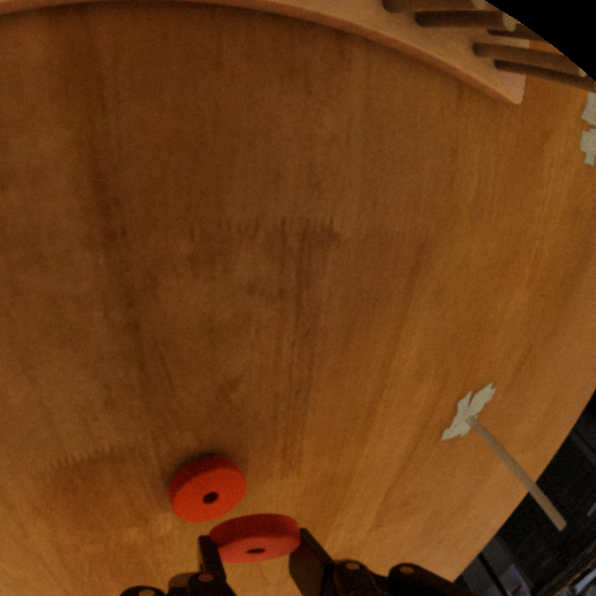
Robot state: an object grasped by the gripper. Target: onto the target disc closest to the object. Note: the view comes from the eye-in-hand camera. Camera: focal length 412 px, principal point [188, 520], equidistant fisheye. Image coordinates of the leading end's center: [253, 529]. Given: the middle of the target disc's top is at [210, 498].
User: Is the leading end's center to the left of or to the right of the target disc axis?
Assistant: Right
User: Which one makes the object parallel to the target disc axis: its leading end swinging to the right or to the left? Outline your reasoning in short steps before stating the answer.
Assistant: Leading end at [253, 529]
10 mm back along its center line: [256, 552]
If it were straight, that would be at [262, 548]
The difference has a component of 7.5 px to the left
At about 2.48 px/mm, that's 7.5 / 2.48 = 3.0 mm
Its rear end leans asin(3.0 / 10) = 17° that way, so its leading end points to the right
Final answer: Left
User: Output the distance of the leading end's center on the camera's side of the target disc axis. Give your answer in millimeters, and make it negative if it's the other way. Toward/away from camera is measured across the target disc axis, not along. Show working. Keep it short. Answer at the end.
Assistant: Leading end at [253, 529], target disc at [210, 498]
Gap along the axis ≈ 30.5 mm
Pushed straight on, it lands at [227, 477]
Its miss has a component of 12.0 px nearer to the camera
Scale that way ≈ 1.32 px/mm
Offset = 12.0 / 1.32 = 9.1 mm
Final answer: 9.1
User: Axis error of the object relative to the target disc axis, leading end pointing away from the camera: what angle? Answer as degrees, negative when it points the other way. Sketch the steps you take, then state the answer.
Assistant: If it were straight, the object would be seen about 60° from end-on
It's seen about 72° from end-on
Its rear end leans 72 - 60 = 12° further from the camera, so its leading end points nearer to the camera
Final answer: -12
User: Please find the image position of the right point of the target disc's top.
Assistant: [246, 481]
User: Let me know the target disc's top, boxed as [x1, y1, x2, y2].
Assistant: [173, 469, 247, 523]
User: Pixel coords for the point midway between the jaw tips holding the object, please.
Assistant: [251, 551]
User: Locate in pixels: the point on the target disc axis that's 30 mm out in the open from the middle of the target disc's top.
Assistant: [233, 549]
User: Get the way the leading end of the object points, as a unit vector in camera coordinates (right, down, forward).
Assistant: [-0.07, -0.93, 0.35]
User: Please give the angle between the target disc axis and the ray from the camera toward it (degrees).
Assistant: 53
